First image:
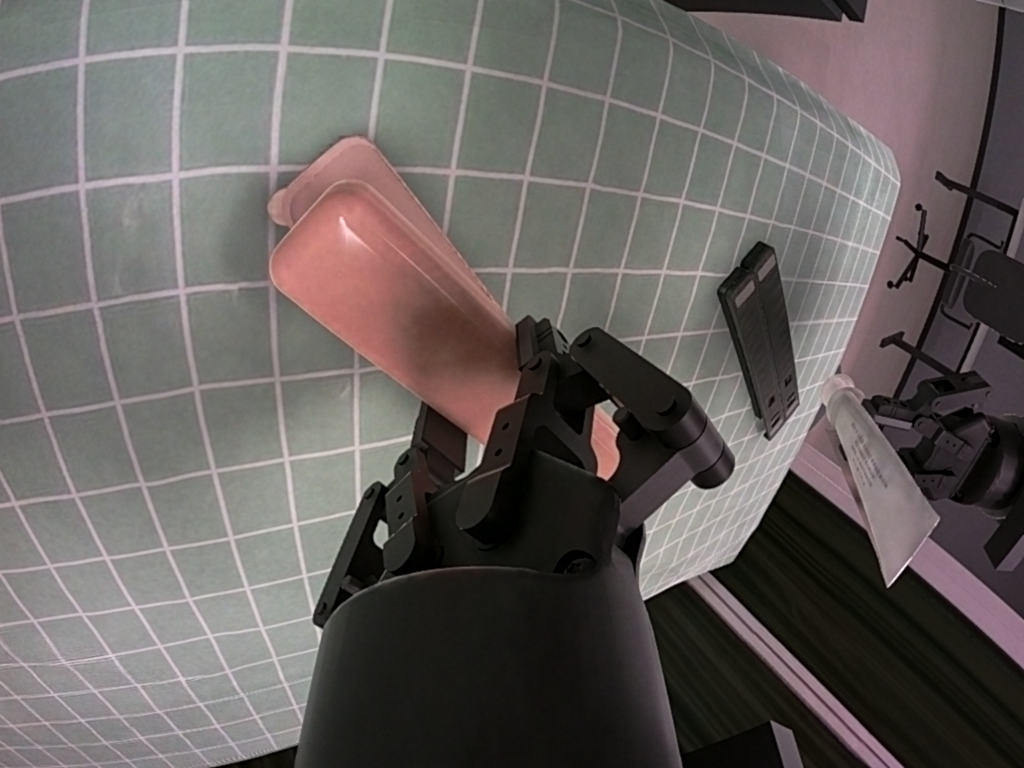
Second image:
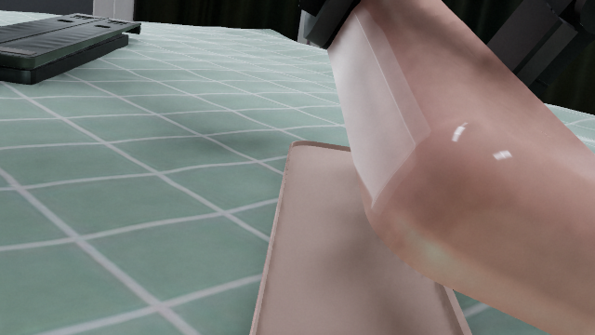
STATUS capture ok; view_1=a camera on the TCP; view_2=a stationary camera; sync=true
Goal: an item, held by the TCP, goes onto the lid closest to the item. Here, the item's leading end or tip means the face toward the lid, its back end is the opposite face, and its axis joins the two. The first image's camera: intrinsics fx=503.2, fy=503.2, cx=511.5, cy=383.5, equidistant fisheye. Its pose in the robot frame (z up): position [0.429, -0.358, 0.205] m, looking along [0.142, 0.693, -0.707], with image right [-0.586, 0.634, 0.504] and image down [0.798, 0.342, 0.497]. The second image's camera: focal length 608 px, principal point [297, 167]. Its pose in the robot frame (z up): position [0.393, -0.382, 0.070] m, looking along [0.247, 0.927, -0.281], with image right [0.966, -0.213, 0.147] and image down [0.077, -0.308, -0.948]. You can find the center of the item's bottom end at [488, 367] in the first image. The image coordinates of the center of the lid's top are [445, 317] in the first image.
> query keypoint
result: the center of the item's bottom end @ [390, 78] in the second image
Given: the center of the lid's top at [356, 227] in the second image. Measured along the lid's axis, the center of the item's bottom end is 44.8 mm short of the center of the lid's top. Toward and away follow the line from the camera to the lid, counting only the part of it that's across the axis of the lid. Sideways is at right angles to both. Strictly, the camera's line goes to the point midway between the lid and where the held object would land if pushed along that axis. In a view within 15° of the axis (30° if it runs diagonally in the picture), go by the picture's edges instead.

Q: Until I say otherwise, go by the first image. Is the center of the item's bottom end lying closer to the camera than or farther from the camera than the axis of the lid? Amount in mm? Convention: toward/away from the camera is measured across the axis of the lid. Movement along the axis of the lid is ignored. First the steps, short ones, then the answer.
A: The first image: leading end at [488, 367], lid at [445, 317]
The second image: leading end at [390, 78], lid at [356, 227]
Let g be the gap along the axis, d the offset away from the first image's camera, and s the offset downward in the first image
s ≈ 2.2 mm
In the first image it looks 27.4 mm out along the axis: 0.56 g + 0.83 d - 0.01 s = 27.4
In the second image it looks 42.9 mm out along the axis: 0.93 g + 0.35 d + 0.06 s = 42.9
Solving: g = 45.0 mm, d = 2.7 mm
Final answer: 2.7 mm farther
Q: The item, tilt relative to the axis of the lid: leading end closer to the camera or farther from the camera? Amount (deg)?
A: 11° farther
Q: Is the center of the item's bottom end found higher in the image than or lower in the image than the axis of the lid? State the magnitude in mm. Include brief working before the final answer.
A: Leading end at [488, 367], lid at [445, 317]
Gap along the axis ≈ 44.8 mm
Pushed straight on, it lands at [445, 323]
Its miss has a component of 4.6 px down in the image
Scale that way ≈ 2.07 px/mm
Offset = 4.6 / 2.07 = 2.2 mm
Final answer: 2.2 mm lower
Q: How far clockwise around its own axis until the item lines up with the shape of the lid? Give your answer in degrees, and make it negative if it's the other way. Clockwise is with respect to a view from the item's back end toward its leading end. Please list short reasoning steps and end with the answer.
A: Across its leading end, its midline runs from [450, 396] to [530, 336]
Matched to the lid, that would run from [445, 392] to [534, 341]
So it's rolled about 8° counterclockwise
Final answer: +8
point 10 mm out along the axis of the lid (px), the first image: [453, 325]
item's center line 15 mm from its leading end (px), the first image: [491, 390]
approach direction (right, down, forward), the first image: [-0.50, -0.50, 0.71]
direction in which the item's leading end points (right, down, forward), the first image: [-0.12, -0.63, 0.77]
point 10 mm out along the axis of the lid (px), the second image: [362, 195]
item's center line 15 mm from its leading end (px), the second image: [421, 32]
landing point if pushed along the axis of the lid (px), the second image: [362, 224]
